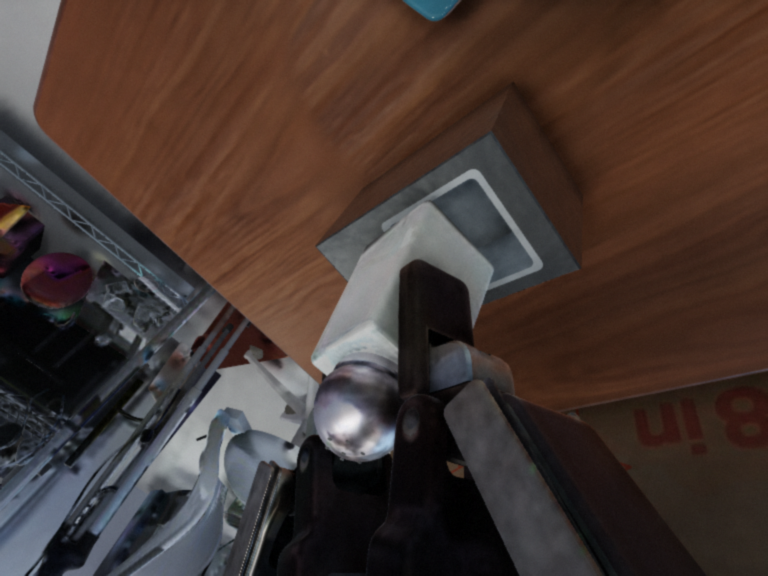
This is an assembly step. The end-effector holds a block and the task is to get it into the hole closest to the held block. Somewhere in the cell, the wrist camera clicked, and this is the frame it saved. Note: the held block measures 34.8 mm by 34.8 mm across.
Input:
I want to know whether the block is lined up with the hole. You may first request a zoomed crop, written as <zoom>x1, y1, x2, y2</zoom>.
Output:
<zoom>160, 90, 610, 540</zoom>
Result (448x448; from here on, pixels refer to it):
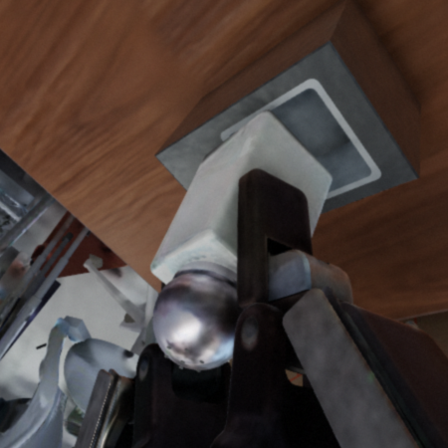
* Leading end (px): (267,165)
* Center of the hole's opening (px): (297,154)
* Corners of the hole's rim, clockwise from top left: (226,137), (312,85), (374,174), (285,209)
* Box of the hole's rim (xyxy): [226, 85, 374, 209]
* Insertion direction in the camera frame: [0.34, -0.61, 0.71]
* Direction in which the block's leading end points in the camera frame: [0.32, -0.63, 0.71]
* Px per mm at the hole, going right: 2.8
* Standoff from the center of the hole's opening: 3.9 mm
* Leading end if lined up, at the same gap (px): (295,161)
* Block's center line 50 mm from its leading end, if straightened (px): (220,265)
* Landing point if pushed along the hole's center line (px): (269,159)

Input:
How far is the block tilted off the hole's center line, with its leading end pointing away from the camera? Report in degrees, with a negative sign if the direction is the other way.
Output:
-1

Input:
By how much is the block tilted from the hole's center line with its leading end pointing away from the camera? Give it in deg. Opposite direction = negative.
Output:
-1

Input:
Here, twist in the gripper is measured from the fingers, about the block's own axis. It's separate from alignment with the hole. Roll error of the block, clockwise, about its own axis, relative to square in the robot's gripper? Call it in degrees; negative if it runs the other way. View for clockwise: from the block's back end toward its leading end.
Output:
1

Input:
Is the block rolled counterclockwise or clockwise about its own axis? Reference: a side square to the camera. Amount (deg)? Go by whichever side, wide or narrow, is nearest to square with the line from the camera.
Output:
Clockwise, 28°

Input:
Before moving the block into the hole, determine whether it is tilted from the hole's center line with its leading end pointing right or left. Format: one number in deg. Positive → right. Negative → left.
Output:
-1

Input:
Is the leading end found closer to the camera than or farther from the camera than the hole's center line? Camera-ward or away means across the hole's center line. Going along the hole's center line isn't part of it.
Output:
Farther

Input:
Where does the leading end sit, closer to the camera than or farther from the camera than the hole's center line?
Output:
Farther

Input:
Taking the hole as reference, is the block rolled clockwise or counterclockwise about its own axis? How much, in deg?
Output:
Counterclockwise, 6°

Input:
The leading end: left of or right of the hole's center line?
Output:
Left

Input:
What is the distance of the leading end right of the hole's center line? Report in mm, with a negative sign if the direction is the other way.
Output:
-8.5
